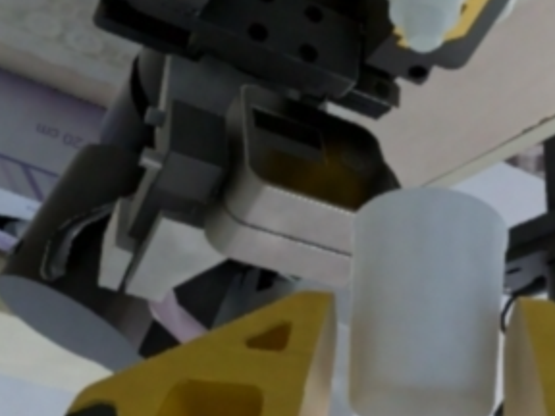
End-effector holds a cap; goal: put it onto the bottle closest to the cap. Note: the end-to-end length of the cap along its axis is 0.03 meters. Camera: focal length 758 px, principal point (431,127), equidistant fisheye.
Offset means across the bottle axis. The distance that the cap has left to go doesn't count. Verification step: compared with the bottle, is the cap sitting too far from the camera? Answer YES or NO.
YES
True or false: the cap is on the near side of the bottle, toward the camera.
False
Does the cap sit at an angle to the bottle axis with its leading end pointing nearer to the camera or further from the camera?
Further
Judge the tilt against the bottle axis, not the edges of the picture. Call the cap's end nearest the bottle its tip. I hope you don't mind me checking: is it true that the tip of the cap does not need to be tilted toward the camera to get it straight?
No
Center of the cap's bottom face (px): (429,232)
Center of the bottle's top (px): (422,44)
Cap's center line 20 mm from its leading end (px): (423,347)
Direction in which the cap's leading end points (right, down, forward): [0.04, -0.75, 0.66]
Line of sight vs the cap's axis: 56°
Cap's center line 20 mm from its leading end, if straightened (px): (425,356)
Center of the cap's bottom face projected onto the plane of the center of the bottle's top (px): (435,56)
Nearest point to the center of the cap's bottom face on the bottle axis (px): (415,223)
